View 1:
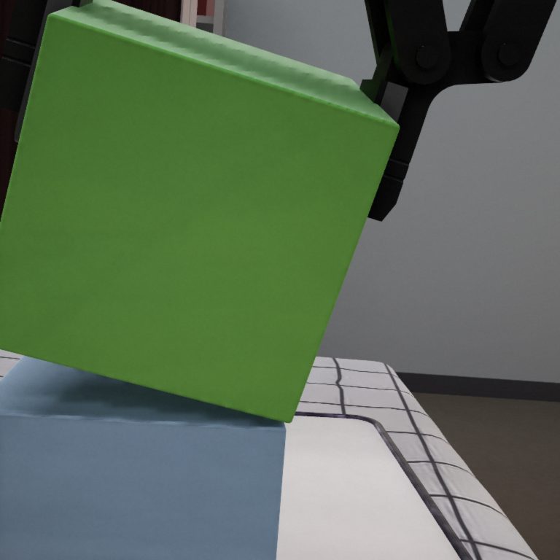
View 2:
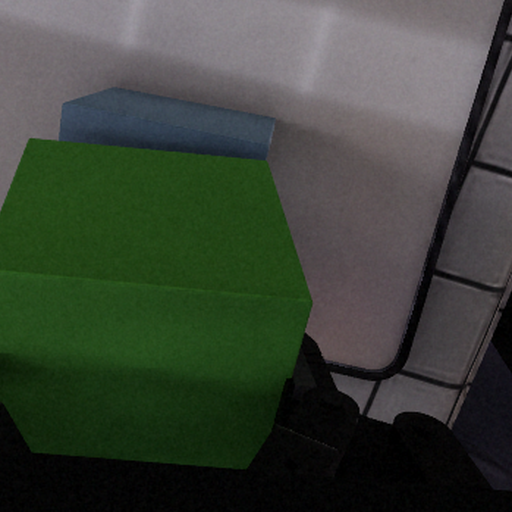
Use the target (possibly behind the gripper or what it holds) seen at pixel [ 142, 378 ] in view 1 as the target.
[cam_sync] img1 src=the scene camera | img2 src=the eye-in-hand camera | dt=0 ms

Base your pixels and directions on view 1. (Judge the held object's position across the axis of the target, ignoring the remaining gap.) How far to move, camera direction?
3.5 mm away from the camera.

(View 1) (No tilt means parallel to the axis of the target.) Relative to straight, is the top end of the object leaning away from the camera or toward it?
It leans 14 degrees toward the camera.

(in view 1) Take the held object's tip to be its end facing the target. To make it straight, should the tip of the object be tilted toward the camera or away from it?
The tip should be tilted 14° toward the camera.

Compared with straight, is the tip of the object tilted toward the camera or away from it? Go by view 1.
The tip is tilted 14° away from the camera.

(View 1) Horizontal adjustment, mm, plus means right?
-0.8 mm

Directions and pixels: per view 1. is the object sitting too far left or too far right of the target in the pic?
too far right

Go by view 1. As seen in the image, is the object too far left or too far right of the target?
Too far right

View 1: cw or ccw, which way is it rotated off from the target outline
ccw

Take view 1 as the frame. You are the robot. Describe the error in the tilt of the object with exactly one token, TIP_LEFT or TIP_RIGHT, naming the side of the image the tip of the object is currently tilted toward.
TIP_LEFT

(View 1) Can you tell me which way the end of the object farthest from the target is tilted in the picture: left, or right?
Right

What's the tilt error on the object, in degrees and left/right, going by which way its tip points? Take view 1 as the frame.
12° left
